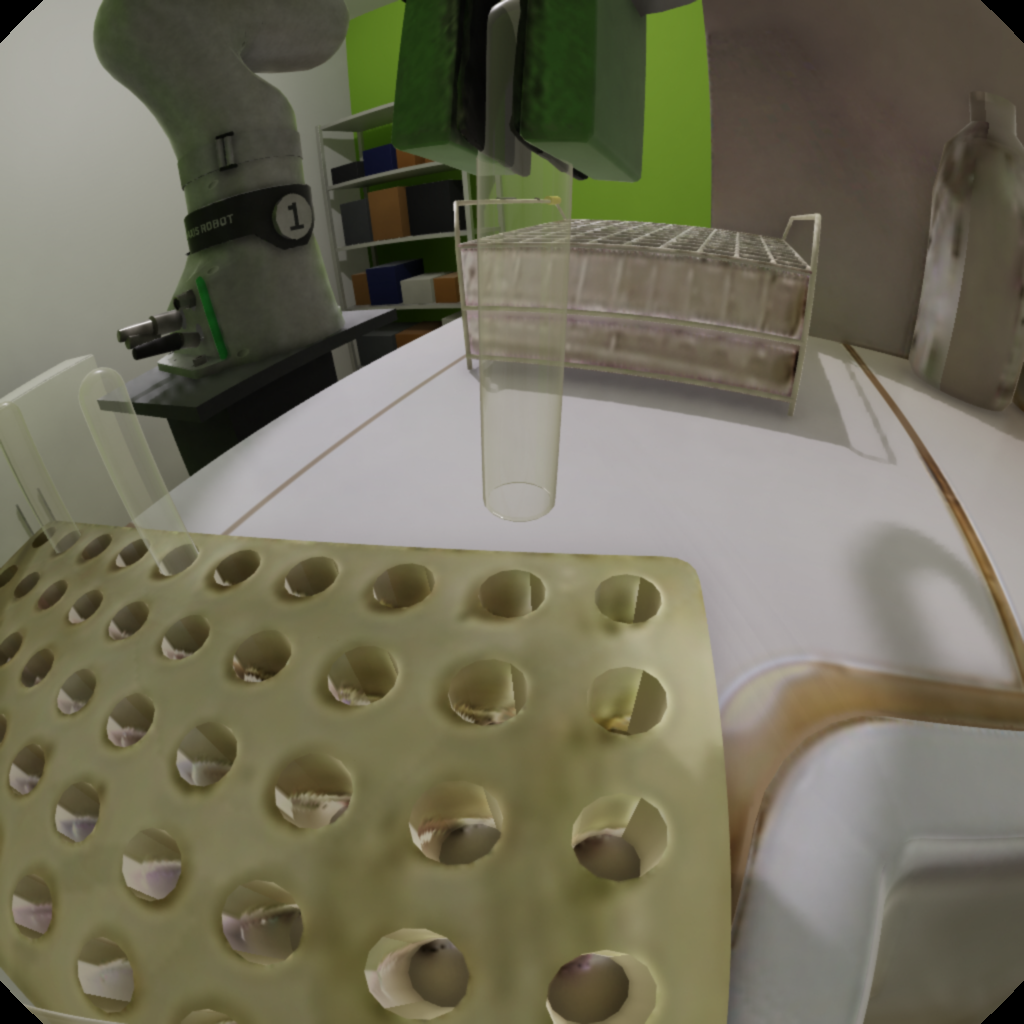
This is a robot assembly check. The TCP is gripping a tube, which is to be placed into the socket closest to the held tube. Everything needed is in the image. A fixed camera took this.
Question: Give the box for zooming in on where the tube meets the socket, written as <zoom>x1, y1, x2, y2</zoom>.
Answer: <zoom>310, 120, 900, 710</zoom>
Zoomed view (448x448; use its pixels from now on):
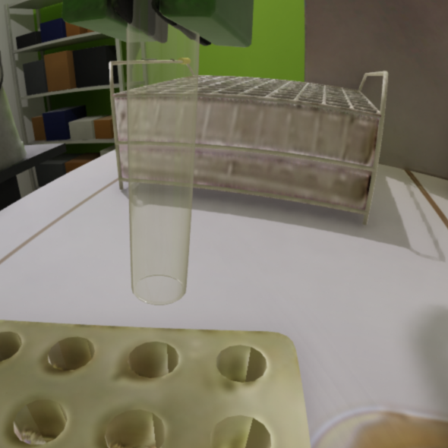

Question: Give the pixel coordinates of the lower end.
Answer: [158, 289]

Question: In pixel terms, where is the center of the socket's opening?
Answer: [153, 358]

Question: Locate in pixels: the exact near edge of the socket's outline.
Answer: [154, 378]

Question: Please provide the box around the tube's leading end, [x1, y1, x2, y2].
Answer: [131, 274, 186, 306]

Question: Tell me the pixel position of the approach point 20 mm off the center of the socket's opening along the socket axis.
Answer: [147, 290]

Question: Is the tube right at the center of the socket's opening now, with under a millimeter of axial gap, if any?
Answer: No

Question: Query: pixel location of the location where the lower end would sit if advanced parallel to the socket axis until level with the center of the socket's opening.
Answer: [163, 356]

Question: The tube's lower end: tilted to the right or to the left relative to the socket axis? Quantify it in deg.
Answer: 4° left

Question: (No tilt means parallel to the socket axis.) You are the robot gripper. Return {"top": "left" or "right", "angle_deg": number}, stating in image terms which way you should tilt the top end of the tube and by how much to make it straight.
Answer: {"top": "left", "angle_deg": 4}

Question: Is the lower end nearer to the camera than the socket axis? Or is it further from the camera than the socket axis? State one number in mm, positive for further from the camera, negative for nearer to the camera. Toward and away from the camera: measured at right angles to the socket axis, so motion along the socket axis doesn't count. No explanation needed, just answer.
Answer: 1

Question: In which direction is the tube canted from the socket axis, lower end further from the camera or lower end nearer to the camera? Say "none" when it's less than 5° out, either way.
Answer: none
